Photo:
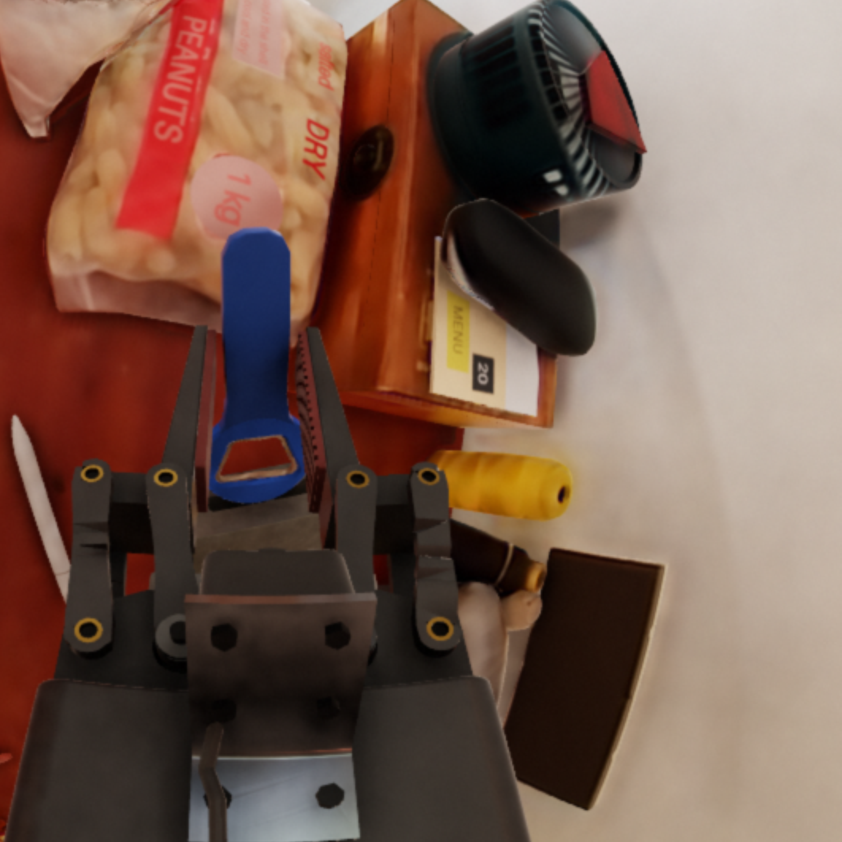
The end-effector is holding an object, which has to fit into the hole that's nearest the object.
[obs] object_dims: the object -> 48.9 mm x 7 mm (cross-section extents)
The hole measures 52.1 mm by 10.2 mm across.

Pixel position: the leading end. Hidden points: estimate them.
[255, 498]

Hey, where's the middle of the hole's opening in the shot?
[261, 494]

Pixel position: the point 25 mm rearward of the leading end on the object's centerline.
[256, 457]

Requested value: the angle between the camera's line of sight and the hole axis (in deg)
47 degrees

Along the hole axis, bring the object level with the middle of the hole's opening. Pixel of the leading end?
[255, 509]

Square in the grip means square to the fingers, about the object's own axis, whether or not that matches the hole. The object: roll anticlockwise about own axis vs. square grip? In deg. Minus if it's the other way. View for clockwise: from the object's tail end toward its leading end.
10

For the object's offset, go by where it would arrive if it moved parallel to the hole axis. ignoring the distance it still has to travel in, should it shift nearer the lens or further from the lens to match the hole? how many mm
further from the lens, 10.0 mm

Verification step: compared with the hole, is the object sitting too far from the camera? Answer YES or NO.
NO

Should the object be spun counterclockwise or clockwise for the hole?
Counterclockwise

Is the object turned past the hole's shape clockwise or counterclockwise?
clockwise

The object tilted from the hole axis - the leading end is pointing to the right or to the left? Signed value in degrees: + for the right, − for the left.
1

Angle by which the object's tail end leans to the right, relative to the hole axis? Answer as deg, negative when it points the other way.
-1

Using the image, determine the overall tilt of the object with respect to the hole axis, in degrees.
1 degree
